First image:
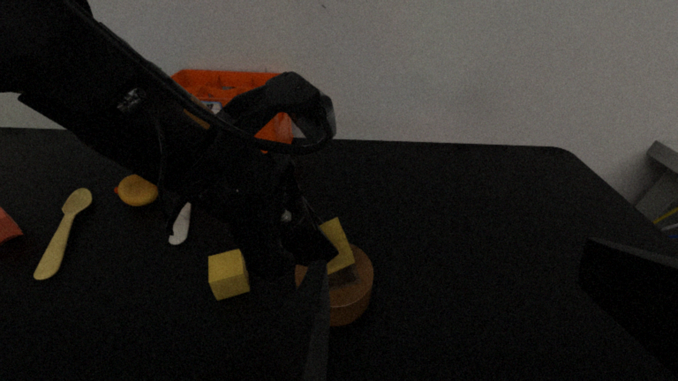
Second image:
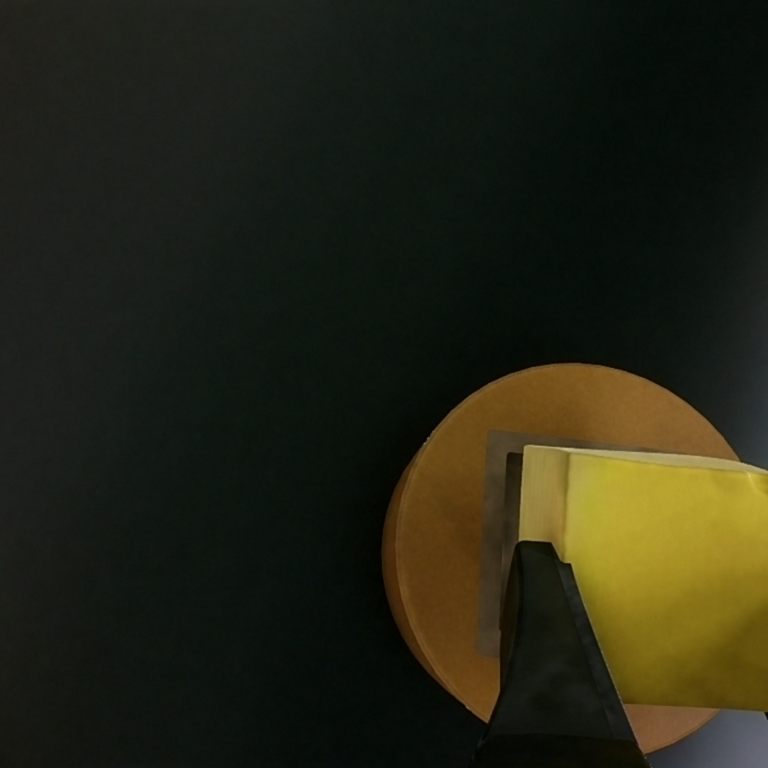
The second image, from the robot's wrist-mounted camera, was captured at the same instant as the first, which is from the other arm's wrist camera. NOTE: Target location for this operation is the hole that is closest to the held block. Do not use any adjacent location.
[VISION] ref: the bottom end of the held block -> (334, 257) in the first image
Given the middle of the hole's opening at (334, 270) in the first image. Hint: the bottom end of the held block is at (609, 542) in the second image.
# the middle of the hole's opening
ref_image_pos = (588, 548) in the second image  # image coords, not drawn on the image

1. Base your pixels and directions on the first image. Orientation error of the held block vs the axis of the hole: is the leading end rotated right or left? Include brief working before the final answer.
Leading end at (334, 257)
10 mm back along its center line: (331, 251)
If it were straight, that would be at (334, 251)
The difference has a component of 2.5 px left
At about 1.02 px/mm, that's 2.5 / 1.02 = 2.5 mm
Its tail end leans asin(2.5 / 10) = 14° that way, so its leading end points right
=> right
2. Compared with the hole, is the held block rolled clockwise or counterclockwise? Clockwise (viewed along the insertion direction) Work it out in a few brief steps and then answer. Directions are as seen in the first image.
Across its leading end, its midline runs from (318, 264) to (349, 250)
Matched to the hole, that would run from (317, 264) to (349, 251)
So it's rolled about 2° counterclockwise
=> counterclockwise
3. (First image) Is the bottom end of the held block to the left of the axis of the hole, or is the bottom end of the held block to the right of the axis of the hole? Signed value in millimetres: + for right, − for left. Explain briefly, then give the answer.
Leading end at (334, 257), hole at (334, 270)
Gap along the axis ≈ 17.5 mm
Pushed straight in, it lands at (333, 268)
Its miss has a component of 0.5 px left
Scale that way ≈ 0.97 px/mm
Offset = 0.5 / 0.97 = 0.5 mm
=> -0.5
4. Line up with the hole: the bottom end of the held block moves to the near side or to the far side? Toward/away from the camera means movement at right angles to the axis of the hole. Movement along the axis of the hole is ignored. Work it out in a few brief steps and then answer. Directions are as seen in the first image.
The first image: leading end at (334, 257), hole at (334, 270)
The second image: leading end at (609, 542), hole at (588, 548)
Let g be the gap along the axis, d the offset away from the first image's camera, and s the offset to the right in the first image
s ≈ -0.5 mm
In the first image it looks 12.1 mm out along the axis: 0.58 g + 0.81 d = 12.1
In the second image it looks 3.9 mm out along the axis: 0.34 g - 0.83 d + 0.45 s = 3.9
Solving: g = 17.7 mm, d = 2.3 mm
=> near side
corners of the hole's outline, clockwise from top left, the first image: (312, 260), (345, 252), (357, 280), (321, 289)
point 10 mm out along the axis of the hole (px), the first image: (334, 264)
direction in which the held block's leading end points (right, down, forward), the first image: [0.23, 0.76, 0.61]
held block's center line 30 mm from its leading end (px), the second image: (668, 580)
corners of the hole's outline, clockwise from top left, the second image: (505, 452), (671, 467), (675, 649), (498, 635)
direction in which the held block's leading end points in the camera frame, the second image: [0.01, 0.03, 1.00]
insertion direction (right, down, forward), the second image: [-0.08, 0.25, 0.96]
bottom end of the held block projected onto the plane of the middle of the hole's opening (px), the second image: (578, 546)
